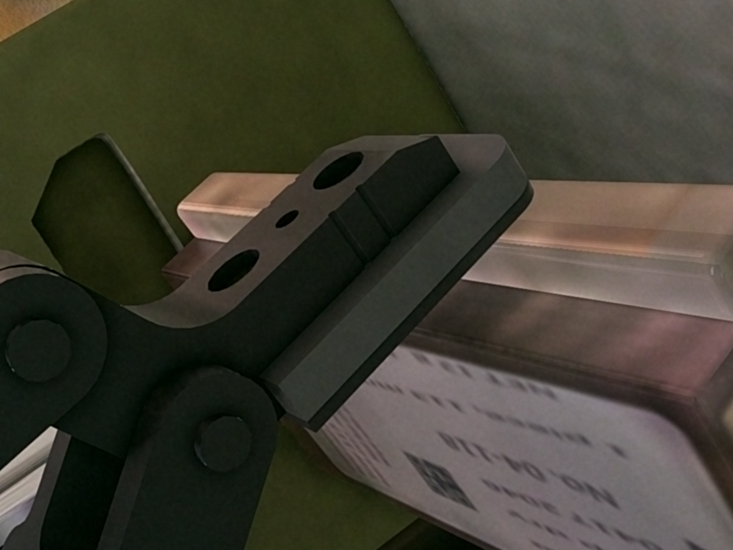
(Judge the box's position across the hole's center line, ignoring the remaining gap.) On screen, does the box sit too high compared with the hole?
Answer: No
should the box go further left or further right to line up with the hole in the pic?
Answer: further left
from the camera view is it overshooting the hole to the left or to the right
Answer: to the right
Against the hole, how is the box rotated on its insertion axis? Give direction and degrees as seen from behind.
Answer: Anticlockwise 8°
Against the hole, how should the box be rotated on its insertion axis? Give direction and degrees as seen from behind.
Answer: Clockwise 8°
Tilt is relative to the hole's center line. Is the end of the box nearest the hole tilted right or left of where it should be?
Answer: left
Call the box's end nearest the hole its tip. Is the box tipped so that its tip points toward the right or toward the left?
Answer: Its tip points toward the left.
